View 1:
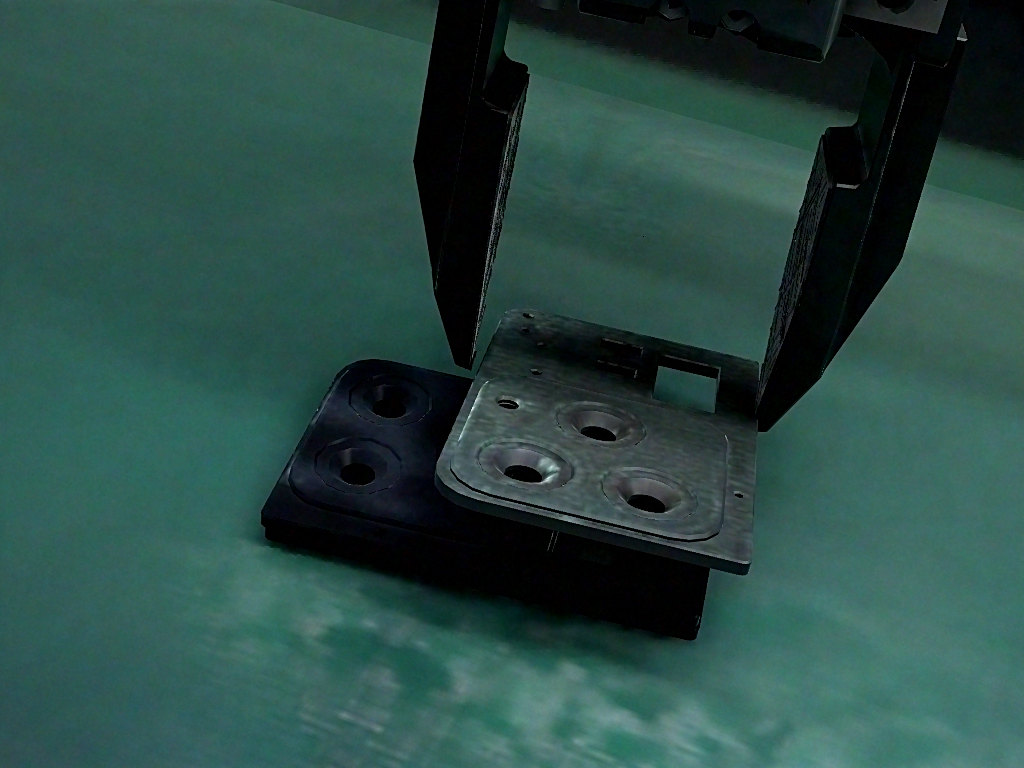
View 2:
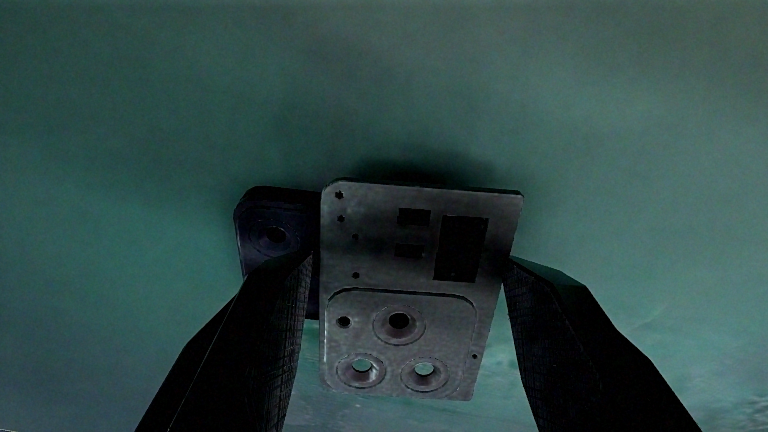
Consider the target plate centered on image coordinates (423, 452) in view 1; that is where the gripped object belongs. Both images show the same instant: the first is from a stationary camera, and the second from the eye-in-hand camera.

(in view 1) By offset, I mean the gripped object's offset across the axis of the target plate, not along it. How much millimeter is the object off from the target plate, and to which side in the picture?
31.9 mm to the right
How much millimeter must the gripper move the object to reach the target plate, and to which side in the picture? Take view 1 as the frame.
31.9 mm to the left
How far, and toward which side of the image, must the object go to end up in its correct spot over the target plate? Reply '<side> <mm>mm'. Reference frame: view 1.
left 31.9mm
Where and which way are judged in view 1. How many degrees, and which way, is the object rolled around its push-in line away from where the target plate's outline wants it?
2° counterclockwise.
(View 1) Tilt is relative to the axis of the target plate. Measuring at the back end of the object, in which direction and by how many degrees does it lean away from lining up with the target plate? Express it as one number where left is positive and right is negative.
-3°
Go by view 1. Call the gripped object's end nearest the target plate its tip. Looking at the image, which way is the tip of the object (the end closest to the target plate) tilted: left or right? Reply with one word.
left
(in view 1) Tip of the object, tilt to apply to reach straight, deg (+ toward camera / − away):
-10°
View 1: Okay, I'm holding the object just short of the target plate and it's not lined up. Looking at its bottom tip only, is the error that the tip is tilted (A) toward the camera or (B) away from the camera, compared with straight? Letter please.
A
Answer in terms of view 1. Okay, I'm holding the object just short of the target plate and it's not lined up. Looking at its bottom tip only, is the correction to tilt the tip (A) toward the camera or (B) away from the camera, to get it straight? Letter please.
B
